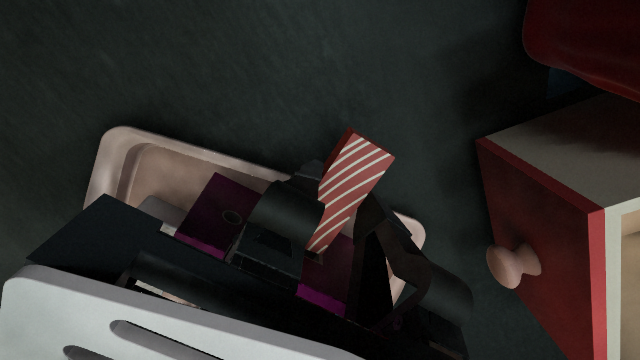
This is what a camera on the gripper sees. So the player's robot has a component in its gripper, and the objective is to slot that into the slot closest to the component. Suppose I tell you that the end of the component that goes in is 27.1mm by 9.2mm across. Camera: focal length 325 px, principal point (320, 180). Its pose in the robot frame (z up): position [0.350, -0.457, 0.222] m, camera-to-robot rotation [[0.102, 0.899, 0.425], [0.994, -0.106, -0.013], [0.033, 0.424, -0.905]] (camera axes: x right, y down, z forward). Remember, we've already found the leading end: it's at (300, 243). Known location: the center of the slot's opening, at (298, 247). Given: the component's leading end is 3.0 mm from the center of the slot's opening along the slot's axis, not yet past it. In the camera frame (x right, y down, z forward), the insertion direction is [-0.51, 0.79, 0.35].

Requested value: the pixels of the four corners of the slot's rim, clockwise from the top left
(277, 232), (318, 251), (319, 262), (276, 243)
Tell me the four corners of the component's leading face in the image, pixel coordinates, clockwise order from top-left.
(279, 230), (319, 245), (321, 255), (280, 240)
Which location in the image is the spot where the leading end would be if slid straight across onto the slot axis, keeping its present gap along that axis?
(300, 244)
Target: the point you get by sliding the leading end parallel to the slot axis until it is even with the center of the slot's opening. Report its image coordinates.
(298, 246)
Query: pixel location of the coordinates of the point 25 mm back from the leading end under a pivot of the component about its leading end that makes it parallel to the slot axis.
(322, 210)
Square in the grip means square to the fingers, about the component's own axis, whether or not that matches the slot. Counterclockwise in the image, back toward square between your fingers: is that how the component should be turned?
No
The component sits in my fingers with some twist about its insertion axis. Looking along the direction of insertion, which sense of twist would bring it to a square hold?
Clockwise
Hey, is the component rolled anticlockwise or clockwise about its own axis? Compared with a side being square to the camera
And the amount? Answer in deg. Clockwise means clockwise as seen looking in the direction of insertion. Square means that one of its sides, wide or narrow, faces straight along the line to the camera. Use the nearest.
28° anticlockwise
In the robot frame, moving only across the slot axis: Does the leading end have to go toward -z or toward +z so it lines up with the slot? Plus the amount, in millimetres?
0.9 mm +z
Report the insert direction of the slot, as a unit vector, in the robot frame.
[0.80, -0.59, 0.00]
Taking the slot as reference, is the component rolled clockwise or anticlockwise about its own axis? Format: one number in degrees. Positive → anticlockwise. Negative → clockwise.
9
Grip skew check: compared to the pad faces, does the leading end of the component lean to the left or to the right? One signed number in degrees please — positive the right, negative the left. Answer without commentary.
0
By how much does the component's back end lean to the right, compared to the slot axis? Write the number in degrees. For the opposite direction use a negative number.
1
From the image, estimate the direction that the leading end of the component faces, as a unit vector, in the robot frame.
[0.79, -0.61, -0.01]
